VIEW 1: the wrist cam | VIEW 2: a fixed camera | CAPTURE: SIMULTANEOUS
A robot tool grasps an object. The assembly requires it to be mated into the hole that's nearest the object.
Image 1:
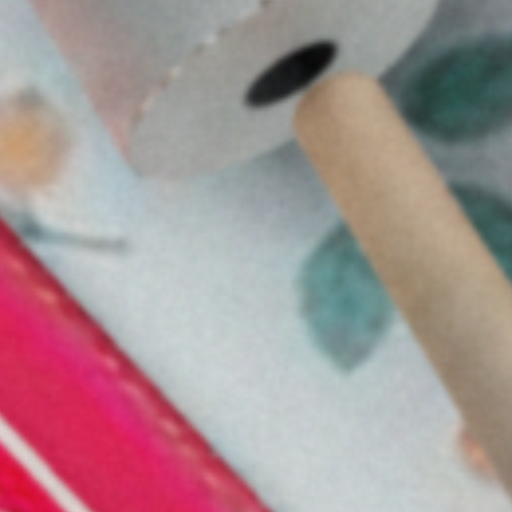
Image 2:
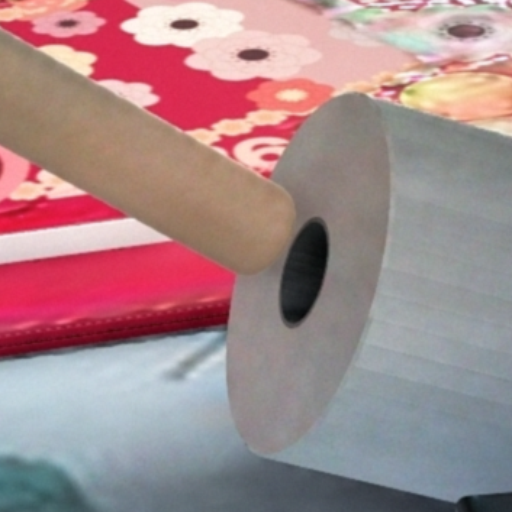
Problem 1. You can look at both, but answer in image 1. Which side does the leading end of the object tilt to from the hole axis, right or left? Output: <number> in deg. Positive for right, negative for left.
1

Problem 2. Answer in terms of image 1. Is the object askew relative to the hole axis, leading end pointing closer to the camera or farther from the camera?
Farther

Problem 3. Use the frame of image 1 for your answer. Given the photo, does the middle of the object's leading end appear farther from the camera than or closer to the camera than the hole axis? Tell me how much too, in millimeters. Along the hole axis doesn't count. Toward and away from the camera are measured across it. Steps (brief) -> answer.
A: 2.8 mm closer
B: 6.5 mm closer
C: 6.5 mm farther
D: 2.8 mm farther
Image 1: leading end at (325, 91), hole at (291, 74)
Image 2: leading end at (278, 241), hole at (303, 272)
Let g be the gap along the axis, d the offset away from image 1's camera, and s the offset to the right in image 1
s ≈ 3.1 mm
In image 1 it looks 5.2 mm out along the axis: 0.94 g + 0.34 d = 5.2
In image 2 it looks -3.7 mm across the axis (down is positive): 0.83 d + 0.55 s = -3.7
Solving: g = 7.9 mm, d = -6.5 mm
Answer: B

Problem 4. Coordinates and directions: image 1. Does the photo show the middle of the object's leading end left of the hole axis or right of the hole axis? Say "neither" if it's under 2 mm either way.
Right
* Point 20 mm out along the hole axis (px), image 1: (356, 173)
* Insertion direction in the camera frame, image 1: [-0.53, -0.81, 0.25]
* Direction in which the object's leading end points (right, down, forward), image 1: [-0.47, -0.74, 0.48]
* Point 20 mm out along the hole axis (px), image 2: (189, 242)
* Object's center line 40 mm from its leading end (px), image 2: (72, 126)
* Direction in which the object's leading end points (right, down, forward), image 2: [0.79, 0.44, 0.43]
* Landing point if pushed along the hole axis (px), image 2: (323, 253)
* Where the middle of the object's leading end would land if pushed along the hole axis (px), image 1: (300, 52)
